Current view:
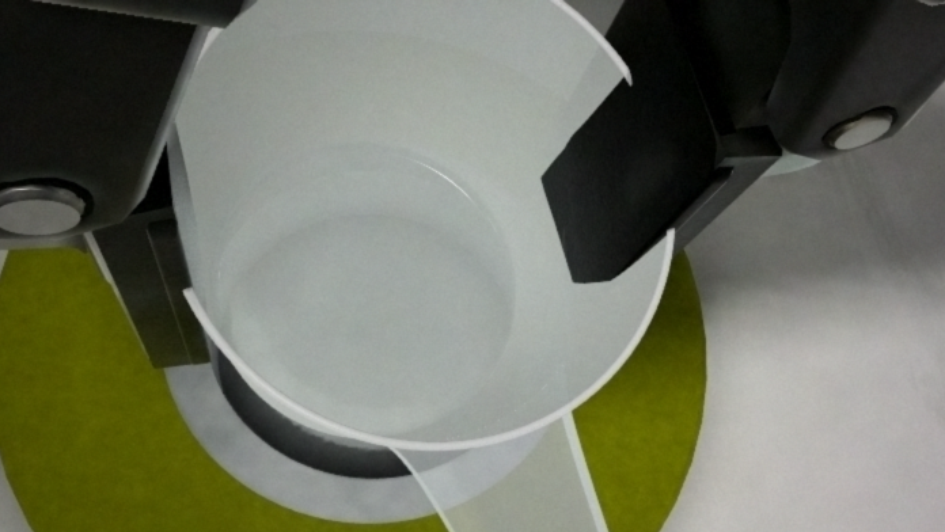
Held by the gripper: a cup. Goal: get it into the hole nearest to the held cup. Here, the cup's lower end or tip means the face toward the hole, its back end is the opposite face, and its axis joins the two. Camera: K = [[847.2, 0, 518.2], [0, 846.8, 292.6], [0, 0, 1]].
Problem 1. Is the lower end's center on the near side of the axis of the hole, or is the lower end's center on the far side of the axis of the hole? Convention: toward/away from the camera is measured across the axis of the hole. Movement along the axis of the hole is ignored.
far side

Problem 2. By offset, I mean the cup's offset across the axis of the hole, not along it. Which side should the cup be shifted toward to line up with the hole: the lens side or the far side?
the lens side

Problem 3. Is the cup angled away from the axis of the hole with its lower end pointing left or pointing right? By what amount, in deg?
left, 6.3°

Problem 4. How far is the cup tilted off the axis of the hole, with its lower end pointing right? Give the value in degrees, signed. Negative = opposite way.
-6.3

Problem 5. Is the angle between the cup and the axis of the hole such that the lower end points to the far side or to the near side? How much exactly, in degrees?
far side, 10.7°
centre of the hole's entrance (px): (377, 313)
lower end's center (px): (370, 287)
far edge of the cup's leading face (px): (390, 147)
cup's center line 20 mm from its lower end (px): (391, 255)
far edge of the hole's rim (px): (394, 172)
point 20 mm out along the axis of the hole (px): (385, 258)
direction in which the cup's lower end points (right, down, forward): [-0.29, 0.18, 0.94]
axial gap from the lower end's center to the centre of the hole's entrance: 6 mm
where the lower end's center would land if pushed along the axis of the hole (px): (368, 302)
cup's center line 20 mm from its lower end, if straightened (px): (376, 224)
